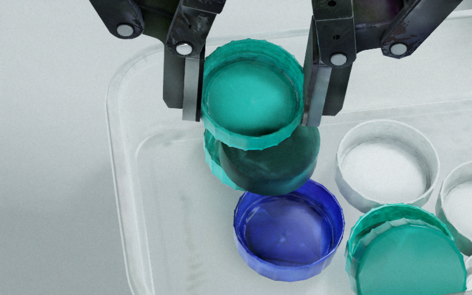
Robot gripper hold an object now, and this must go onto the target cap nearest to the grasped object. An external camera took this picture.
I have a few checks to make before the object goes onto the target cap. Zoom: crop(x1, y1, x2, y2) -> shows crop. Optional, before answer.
crop(110, 0, 400, 290)
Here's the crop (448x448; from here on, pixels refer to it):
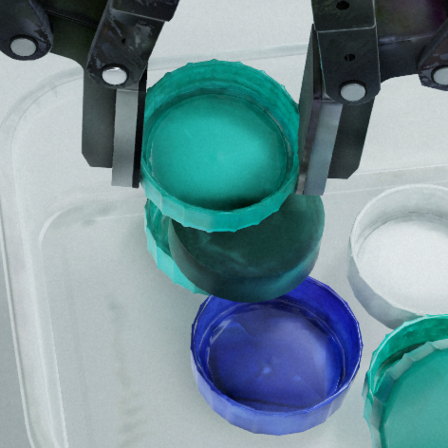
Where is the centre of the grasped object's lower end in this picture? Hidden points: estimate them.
[216, 158]
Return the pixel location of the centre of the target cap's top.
[247, 212]
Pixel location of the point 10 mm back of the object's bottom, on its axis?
[219, 139]
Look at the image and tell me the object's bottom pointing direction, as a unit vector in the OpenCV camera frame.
[-0.06, 0.41, 0.91]
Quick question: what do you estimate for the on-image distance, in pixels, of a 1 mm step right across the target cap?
4.1
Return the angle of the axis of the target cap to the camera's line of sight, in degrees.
35
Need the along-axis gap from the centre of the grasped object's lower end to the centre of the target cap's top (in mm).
13
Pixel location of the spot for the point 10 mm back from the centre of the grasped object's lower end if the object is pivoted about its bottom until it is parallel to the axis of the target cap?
[218, 132]
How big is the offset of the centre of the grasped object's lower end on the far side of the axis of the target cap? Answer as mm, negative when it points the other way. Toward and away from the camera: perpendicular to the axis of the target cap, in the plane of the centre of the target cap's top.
5
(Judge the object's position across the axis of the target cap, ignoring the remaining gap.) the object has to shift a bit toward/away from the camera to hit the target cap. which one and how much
toward, 5 mm
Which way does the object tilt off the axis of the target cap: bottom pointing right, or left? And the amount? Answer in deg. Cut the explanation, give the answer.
2° left
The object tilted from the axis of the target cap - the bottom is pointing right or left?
left
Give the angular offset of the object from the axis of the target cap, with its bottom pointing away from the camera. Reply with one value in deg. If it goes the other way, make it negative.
10
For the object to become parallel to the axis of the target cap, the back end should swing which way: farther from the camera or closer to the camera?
farther
